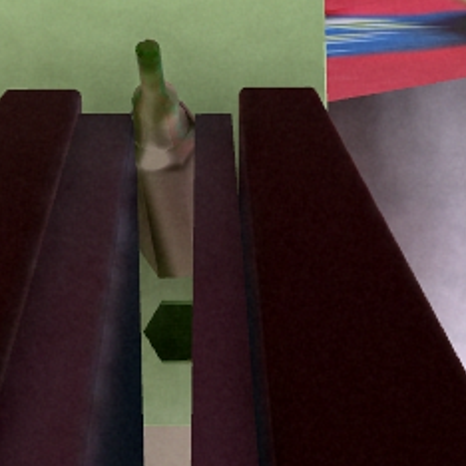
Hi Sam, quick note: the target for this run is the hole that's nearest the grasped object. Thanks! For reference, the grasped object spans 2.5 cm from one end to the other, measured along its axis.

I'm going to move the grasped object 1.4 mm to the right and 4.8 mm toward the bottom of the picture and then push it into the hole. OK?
Not yet. Tilt the grasped object's rear end 6° to the right and 20° toward the bottom of the picture, pivoting on its leading end. Then make that move, and push it straight in.

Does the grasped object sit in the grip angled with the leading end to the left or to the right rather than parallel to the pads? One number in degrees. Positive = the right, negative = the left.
2

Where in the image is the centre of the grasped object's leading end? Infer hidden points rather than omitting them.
(177, 253)

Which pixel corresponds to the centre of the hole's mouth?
(181, 331)

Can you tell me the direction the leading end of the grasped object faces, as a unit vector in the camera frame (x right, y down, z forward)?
[0.04, 0.49, 0.87]

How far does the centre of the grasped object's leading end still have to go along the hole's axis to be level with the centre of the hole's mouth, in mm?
Can't tell exactly when looking along the axis: probably 19 to 31 mm. A side view would help.

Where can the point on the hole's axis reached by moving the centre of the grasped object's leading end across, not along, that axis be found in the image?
(199, 329)

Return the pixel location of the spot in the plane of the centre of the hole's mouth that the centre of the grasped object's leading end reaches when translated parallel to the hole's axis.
(164, 274)
